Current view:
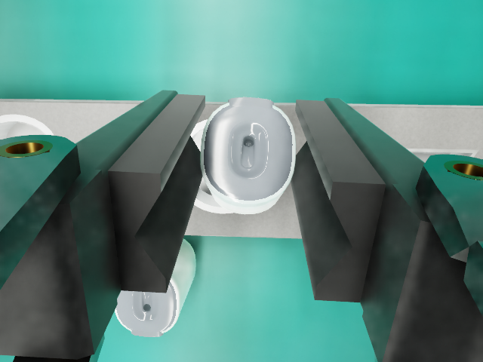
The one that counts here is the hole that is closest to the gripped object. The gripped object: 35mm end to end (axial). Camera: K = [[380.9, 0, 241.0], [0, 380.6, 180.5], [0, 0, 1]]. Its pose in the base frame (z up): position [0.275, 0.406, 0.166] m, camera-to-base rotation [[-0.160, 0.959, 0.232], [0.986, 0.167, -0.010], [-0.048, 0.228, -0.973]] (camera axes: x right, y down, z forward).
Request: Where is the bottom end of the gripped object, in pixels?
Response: [246, 172]
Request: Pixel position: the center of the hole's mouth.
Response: [222, 167]
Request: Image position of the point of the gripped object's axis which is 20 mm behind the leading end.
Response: [247, 161]
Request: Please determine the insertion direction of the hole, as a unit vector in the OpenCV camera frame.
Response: [0.05, -0.23, 0.97]
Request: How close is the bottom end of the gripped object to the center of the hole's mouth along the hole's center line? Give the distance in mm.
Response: Can't tell exactly from nearly end-on: roughly 0 to 9 mm. A look from the side would settle it.
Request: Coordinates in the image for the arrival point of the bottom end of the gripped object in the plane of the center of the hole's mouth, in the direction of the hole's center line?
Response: [247, 169]
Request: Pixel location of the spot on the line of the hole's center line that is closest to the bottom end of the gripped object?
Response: [220, 170]
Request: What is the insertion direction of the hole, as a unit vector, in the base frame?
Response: [0.00, 0.00, -1.00]
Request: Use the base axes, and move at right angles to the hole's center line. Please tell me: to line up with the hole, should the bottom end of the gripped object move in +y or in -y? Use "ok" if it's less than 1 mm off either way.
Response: -y
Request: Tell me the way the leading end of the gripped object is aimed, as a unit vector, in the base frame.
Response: [0.37, 0.02, -0.93]
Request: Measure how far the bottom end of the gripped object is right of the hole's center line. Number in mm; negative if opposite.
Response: 9.4
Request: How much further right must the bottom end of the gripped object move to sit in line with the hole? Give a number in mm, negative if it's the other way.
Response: -9.4
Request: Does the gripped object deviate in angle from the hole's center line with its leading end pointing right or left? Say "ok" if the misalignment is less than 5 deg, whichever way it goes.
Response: ok
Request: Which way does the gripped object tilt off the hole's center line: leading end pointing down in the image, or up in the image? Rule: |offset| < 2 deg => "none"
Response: down
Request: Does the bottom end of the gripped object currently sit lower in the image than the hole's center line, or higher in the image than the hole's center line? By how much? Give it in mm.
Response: 0.8 mm lower
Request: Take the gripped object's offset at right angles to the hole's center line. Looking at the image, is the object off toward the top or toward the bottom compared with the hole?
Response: It's off toward the bottom of the image.
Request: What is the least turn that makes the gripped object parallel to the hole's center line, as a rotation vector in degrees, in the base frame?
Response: [-1, 22, 0]
